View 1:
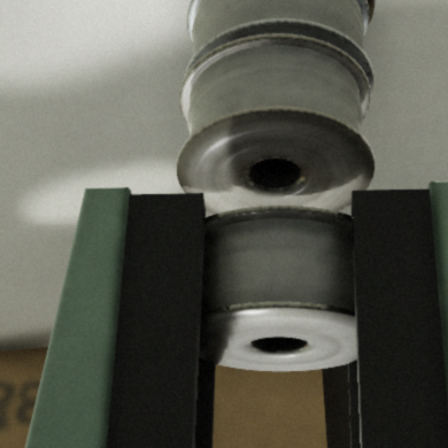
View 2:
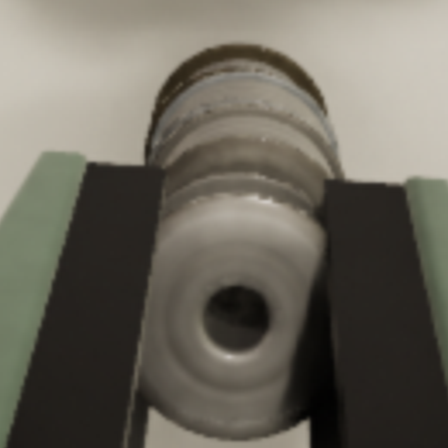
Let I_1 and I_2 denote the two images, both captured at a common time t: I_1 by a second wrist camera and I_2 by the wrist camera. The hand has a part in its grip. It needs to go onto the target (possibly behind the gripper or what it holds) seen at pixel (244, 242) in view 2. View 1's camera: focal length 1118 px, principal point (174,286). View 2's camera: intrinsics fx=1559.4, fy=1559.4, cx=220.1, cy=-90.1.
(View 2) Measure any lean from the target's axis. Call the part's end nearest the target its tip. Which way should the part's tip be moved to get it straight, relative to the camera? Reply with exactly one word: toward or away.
toward

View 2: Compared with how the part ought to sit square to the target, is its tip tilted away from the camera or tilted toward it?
Away from the camera

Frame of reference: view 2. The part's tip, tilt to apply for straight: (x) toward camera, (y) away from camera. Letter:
x
